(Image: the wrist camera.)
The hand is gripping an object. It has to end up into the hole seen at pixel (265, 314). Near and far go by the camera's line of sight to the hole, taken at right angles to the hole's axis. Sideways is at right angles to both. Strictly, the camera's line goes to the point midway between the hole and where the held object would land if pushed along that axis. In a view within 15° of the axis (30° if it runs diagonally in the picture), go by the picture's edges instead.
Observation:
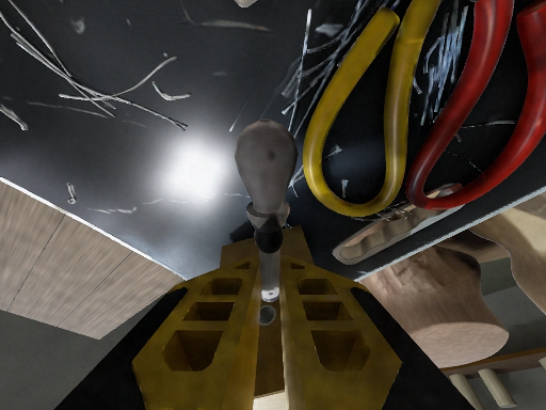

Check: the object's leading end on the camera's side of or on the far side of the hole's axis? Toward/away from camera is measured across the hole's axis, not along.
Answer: Camera's side
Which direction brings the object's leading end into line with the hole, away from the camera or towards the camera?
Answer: Away
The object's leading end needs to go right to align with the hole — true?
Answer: No
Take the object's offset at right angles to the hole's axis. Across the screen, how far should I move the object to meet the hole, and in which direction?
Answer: 6.2 mm to the left
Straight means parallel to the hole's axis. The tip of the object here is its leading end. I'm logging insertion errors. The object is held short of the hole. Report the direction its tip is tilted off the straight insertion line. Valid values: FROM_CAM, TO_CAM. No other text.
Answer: FROM_CAM
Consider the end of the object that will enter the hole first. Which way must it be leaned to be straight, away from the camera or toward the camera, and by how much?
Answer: Toward the camera, 7.4°
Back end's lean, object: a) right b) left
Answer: a
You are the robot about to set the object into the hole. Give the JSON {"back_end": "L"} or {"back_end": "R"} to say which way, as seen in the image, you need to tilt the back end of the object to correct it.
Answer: {"back_end": "L"}
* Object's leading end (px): (270, 298)
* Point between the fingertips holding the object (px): (270, 265)
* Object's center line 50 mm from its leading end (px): (269, 222)
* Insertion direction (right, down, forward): [0.25, 0.78, 0.57]
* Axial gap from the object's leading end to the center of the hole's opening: 18.3 mm
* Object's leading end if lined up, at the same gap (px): (255, 297)
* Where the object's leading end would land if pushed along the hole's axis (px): (279, 315)
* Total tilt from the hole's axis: 14.6 deg
